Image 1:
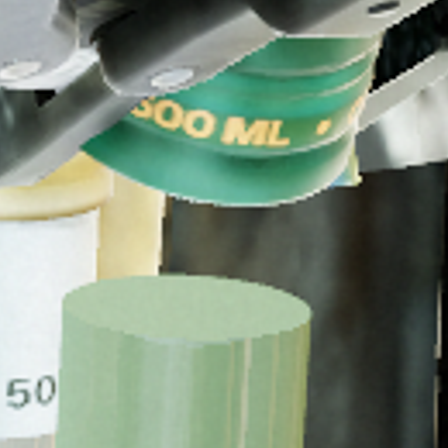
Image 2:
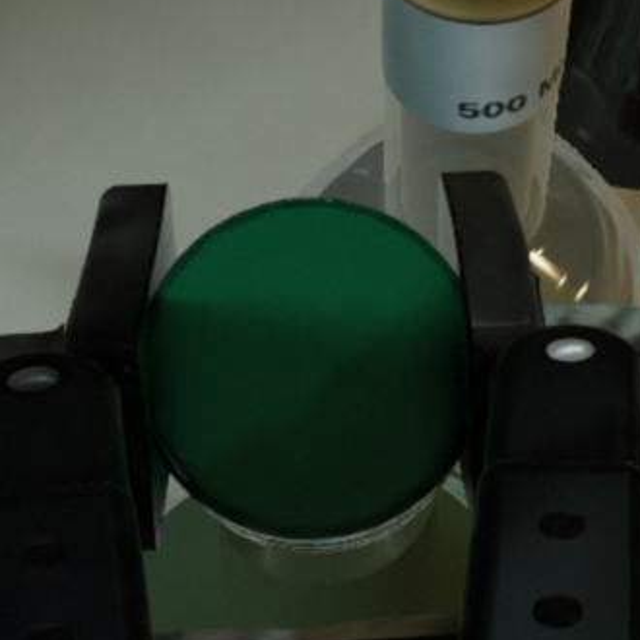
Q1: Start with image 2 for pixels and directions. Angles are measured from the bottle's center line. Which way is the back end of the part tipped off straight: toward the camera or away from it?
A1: The back end is tipped toward the camera.
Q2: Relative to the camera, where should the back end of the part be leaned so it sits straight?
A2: Away from the camera
